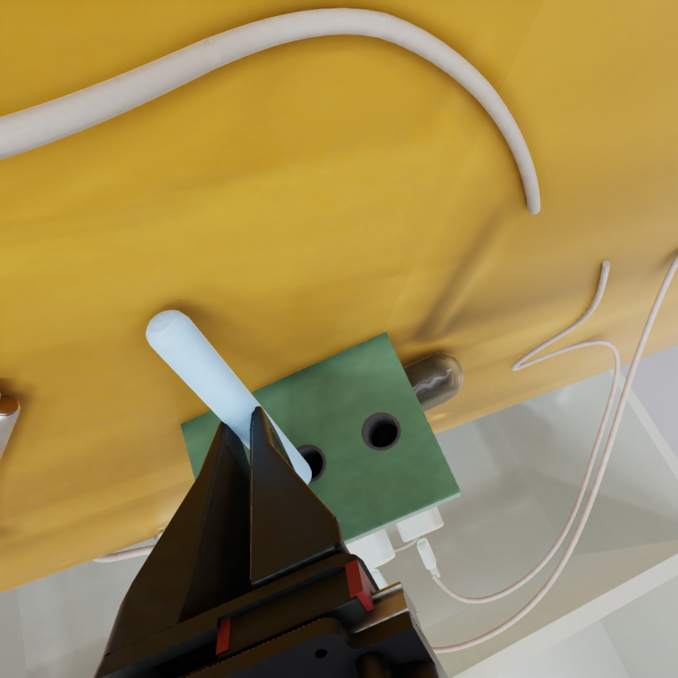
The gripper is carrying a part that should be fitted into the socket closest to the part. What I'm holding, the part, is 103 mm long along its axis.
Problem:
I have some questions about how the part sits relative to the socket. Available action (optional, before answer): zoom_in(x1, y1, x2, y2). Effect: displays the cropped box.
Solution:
zoom_in(250, 430, 350, 530)
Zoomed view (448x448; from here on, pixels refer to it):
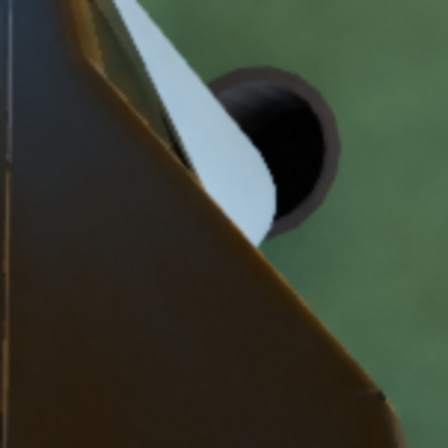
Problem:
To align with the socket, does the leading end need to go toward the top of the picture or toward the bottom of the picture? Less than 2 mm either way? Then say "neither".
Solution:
Up
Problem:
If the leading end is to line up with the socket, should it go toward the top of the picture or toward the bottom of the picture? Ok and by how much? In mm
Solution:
Up, 6.8 mm
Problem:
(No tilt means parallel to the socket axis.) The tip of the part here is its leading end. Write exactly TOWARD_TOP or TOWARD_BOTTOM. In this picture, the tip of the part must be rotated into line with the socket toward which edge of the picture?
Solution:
TOWARD_TOP
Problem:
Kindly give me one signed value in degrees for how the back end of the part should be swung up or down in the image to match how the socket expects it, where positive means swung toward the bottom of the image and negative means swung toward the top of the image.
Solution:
+17°
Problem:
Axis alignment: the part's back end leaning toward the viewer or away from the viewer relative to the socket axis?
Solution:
Away
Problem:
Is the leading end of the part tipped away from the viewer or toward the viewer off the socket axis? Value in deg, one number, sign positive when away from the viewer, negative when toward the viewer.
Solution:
-15
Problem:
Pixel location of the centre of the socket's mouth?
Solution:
(254, 152)
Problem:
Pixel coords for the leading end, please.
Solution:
(219, 217)
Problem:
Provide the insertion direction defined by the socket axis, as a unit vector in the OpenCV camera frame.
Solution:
[0.20, 0.33, 0.92]
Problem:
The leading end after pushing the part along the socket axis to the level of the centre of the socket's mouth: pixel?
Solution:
(235, 221)
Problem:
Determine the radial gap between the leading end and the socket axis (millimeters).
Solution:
6.8 mm
